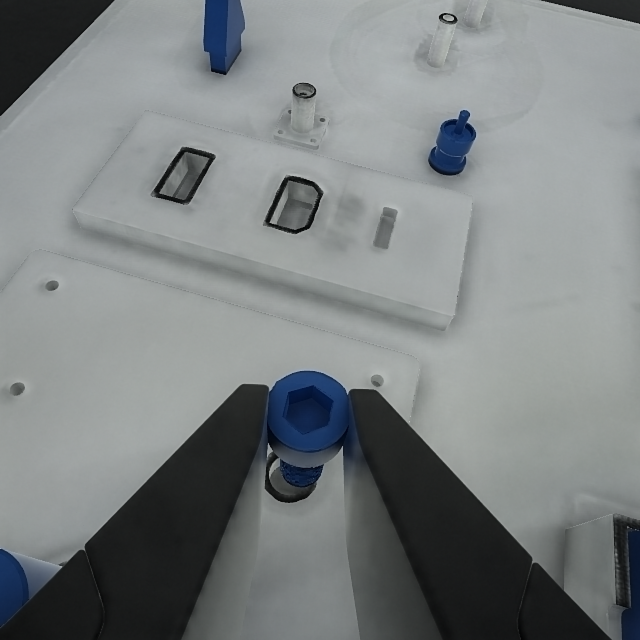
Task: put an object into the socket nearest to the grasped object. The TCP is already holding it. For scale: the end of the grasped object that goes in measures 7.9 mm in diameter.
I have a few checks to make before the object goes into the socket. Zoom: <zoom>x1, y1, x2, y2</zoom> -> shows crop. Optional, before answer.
<zoom>200, 350, 420, 570</zoom>
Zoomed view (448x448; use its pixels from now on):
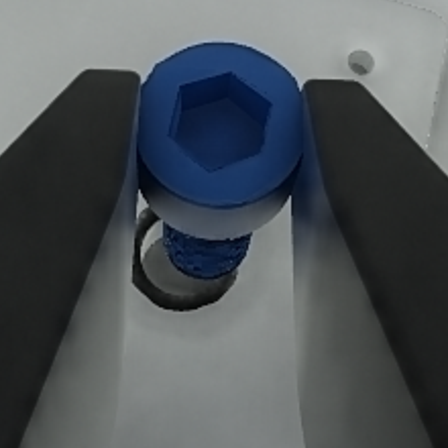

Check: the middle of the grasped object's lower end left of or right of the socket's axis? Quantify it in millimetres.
right, 1.6 mm

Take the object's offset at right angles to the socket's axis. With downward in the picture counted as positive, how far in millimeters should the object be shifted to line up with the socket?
-4.1 mm

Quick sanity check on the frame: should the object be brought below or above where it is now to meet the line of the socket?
Above

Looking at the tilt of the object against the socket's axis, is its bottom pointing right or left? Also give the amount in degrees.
right, 1°
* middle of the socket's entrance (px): (182, 252)
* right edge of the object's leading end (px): (250, 237)
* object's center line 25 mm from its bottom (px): (219, 134)
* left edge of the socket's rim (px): (140, 251)
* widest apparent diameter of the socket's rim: 84 px
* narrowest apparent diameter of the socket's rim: 82 px
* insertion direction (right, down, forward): [-0.09, 0.52, 0.85]
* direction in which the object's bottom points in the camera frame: [-0.07, 0.54, 0.84]
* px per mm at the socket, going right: 9.0
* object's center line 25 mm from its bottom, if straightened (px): (226, 142)
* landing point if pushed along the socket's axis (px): (195, 291)
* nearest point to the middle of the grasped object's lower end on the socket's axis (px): (190, 192)
